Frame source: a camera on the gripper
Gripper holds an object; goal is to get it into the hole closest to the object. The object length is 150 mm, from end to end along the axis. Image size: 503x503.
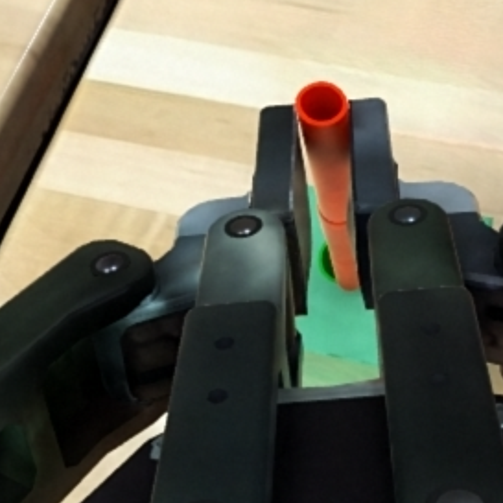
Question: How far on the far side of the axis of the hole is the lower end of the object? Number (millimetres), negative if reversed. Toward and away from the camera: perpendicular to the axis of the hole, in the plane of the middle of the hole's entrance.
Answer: -7.4
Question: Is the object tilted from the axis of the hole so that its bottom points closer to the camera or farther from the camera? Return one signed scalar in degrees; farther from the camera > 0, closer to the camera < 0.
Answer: 15
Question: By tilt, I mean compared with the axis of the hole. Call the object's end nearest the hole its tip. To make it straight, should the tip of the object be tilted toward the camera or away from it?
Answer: The tip should be tilted 15° toward the camera.
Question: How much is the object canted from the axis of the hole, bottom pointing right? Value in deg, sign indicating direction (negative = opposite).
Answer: -1
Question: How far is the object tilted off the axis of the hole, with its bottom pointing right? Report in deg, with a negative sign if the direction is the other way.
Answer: -1
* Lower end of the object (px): (350, 274)
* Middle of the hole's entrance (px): (345, 257)
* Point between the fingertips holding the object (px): (327, 151)
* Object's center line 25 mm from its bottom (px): (347, 257)
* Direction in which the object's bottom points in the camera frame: [0.05, 0.29, 0.96]
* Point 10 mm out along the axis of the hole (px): (342, 242)
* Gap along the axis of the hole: 2.4 mm
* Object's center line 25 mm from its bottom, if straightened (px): (341, 236)
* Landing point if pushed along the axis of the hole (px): (351, 278)
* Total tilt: 15 degrees
